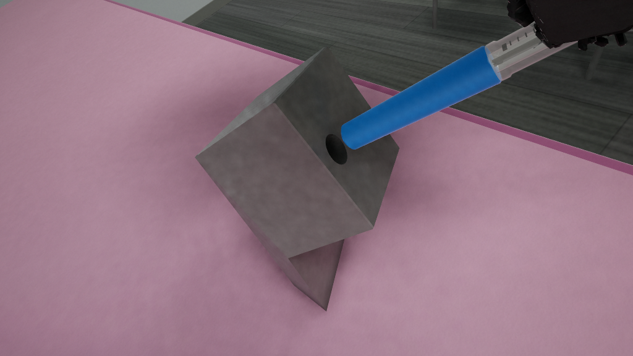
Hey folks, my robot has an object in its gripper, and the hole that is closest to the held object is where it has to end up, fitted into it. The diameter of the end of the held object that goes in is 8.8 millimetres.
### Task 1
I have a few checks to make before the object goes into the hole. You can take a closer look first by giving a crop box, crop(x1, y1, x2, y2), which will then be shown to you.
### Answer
crop(280, 60, 490, 270)
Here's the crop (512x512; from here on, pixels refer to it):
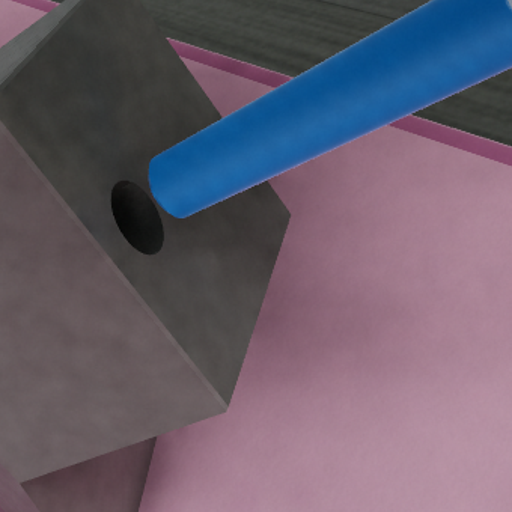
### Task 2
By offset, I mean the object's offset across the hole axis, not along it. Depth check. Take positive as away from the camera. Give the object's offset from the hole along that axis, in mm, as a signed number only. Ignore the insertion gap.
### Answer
-1
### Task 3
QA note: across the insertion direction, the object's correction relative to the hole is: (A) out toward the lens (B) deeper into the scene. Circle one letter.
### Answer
B
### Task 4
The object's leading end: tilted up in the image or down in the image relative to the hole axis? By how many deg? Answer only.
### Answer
up, 1°
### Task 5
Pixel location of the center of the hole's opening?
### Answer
(137, 217)
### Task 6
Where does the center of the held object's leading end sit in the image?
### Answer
(164, 189)
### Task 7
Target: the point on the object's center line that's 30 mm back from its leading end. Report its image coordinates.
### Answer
(407, 66)
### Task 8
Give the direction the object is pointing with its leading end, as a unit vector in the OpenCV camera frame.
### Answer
[-0.74, 0.35, 0.57]
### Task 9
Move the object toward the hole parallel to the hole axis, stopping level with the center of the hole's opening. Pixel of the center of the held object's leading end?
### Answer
(130, 208)
